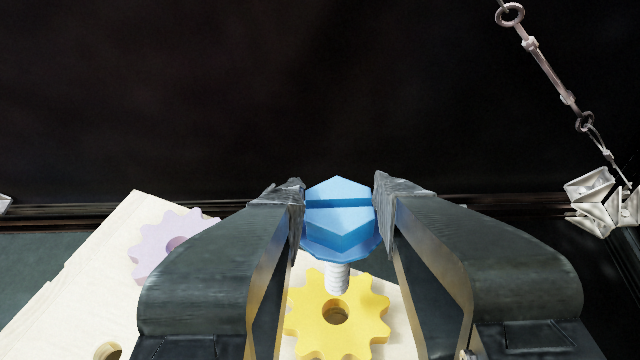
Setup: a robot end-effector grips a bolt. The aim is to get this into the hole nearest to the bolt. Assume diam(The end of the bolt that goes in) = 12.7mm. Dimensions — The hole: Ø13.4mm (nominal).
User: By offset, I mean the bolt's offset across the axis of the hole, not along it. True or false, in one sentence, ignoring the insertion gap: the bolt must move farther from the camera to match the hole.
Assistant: False, it must not move farther from the camera.

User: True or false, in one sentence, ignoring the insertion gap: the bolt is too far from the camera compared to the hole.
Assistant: True, it is too far from the camera.
